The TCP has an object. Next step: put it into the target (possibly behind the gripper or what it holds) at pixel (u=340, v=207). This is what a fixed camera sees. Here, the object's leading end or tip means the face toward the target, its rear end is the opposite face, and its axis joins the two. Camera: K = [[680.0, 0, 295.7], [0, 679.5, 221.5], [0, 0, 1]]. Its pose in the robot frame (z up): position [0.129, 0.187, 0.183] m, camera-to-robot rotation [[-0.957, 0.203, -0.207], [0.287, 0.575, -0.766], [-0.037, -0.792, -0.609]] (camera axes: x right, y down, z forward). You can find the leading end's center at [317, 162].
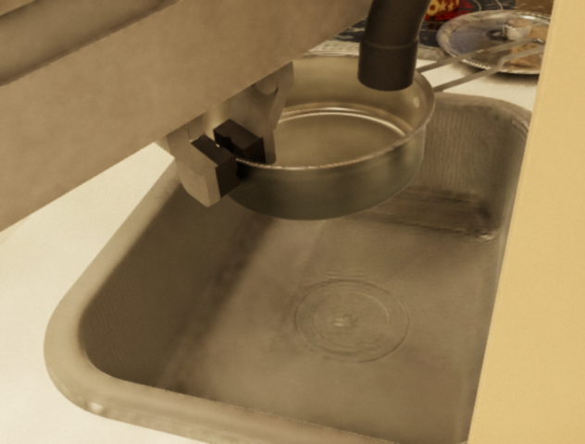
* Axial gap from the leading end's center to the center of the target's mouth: 22 mm
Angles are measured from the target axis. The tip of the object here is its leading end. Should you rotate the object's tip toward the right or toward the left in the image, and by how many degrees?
Toward the left, 3°
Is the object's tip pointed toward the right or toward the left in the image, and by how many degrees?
Toward the right, 3°
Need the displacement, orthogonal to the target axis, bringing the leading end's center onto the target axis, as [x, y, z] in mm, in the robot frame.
[-8.2, 5.8, 0.0]
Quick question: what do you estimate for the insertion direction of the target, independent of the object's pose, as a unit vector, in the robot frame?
[0.00, 0.00, -1.00]
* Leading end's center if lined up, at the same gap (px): [340, 165]
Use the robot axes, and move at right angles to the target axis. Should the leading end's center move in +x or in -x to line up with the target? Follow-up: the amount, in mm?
8 mm -x
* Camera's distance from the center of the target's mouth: 30.0 cm
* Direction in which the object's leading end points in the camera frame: [0.10, 0.78, 0.61]
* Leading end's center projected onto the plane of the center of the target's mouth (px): [318, 203]
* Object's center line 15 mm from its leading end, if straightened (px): [317, 131]
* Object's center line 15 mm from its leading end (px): [315, 131]
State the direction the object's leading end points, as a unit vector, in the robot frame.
[-0.06, 0.01, -1.00]
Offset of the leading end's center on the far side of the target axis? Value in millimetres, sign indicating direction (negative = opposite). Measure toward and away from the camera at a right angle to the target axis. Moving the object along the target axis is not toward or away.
3
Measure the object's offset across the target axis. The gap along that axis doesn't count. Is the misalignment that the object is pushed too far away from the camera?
Yes
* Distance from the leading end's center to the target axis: 10 mm
